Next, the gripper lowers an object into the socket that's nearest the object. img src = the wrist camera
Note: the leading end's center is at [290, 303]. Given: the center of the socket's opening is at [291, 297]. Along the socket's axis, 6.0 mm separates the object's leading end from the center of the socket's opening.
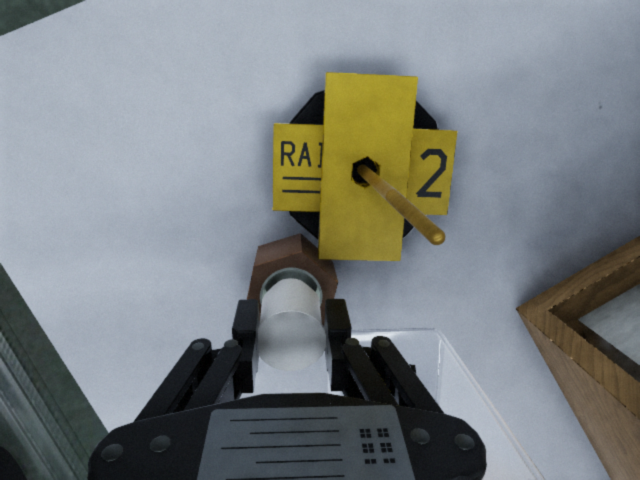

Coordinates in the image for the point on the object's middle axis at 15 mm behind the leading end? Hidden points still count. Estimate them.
[290, 324]

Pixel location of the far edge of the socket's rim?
[291, 323]

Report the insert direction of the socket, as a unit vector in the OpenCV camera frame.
[-0.06, -0.28, 0.96]

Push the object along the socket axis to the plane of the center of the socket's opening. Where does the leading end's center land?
[290, 298]

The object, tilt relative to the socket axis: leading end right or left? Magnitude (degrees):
0°

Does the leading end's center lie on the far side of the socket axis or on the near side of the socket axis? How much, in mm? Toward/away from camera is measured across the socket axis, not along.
0.4 mm to the far side

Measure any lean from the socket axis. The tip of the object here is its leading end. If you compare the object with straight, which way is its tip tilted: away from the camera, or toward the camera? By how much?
Toward the camera, 7 degrees

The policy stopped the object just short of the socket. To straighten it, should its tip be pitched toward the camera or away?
Its tip should be pitched away from the camera.
